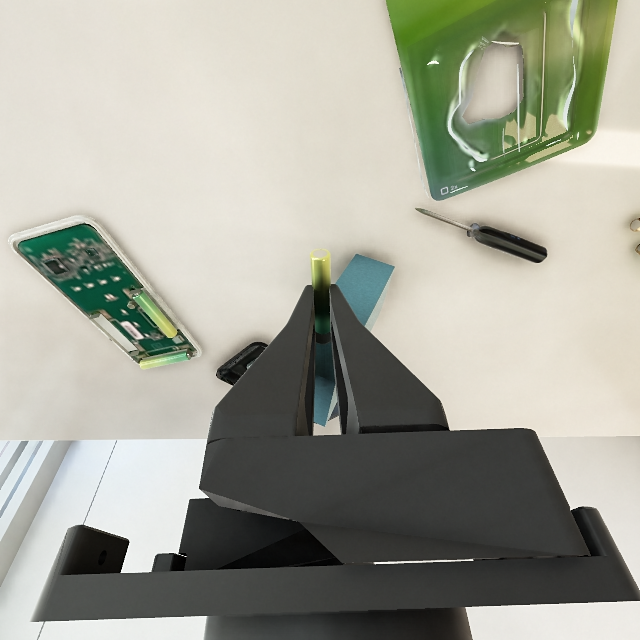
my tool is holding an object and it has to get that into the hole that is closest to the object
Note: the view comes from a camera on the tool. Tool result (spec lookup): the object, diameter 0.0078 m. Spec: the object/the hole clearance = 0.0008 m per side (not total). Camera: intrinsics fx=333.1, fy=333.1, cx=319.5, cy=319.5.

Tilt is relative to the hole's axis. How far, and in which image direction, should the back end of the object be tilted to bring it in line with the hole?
8° to the right
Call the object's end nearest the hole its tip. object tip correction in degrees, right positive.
-8
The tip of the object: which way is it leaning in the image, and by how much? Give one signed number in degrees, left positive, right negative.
-8°
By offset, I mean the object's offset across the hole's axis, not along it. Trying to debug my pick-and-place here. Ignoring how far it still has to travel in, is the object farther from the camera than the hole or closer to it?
Farther
